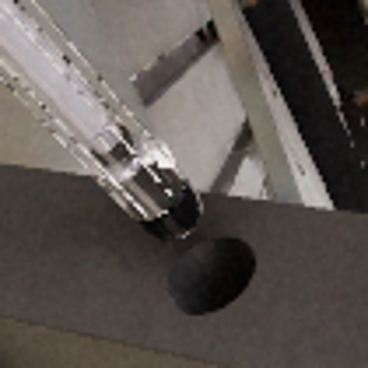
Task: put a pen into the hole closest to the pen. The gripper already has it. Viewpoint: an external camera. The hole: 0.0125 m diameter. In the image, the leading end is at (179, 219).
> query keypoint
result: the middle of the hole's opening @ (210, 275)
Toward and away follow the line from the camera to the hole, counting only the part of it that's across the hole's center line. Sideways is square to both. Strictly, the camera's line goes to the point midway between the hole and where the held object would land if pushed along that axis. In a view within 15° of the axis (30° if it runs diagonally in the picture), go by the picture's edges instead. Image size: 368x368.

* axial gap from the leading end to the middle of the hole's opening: 1.8 mm
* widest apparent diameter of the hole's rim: 98 px
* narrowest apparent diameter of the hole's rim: 66 px
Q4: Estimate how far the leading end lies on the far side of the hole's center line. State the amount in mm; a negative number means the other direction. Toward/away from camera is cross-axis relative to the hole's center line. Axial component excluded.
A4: 10.1
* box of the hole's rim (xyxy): [166, 236, 255, 315]
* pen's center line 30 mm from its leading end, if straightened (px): (35, 22)
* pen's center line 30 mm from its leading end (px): (14, 36)
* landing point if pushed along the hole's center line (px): (186, 229)
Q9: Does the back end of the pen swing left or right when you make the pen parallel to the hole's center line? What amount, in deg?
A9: right, 5 degrees
